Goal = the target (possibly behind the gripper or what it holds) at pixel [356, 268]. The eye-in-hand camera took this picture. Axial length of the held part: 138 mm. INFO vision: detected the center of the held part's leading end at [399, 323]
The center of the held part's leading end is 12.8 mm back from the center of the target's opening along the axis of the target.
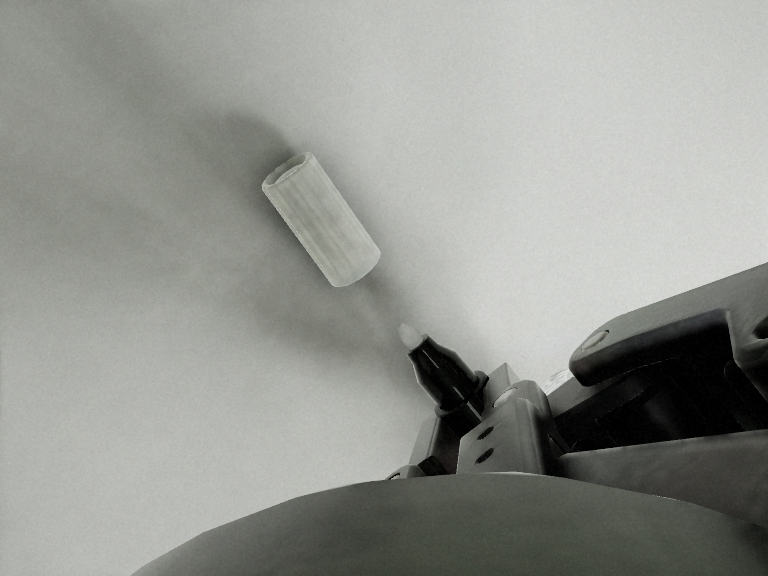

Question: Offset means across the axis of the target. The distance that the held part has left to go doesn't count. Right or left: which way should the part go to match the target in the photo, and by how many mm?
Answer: Left, 1 mm
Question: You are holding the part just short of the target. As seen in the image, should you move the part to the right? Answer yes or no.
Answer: No
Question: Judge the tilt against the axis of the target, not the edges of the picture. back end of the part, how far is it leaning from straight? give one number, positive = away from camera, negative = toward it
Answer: -15.3°
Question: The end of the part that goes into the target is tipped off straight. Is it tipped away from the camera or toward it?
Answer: away
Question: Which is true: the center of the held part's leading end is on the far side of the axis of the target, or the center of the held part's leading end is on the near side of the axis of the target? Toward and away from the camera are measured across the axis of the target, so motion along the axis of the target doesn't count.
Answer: near side
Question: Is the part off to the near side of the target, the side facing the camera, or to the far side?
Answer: near
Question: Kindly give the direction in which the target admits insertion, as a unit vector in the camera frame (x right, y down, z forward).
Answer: [-0.52, -0.74, -0.43]
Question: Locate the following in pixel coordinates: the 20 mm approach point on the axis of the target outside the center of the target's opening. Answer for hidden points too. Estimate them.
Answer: [400, 330]
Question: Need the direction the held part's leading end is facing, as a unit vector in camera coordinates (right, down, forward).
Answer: [-0.64, -0.74, -0.18]
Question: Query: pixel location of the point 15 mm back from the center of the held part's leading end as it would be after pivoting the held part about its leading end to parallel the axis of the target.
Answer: [432, 370]
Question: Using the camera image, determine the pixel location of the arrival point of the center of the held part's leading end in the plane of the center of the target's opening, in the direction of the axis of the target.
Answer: [368, 281]
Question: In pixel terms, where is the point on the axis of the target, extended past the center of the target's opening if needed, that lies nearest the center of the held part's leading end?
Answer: [385, 308]
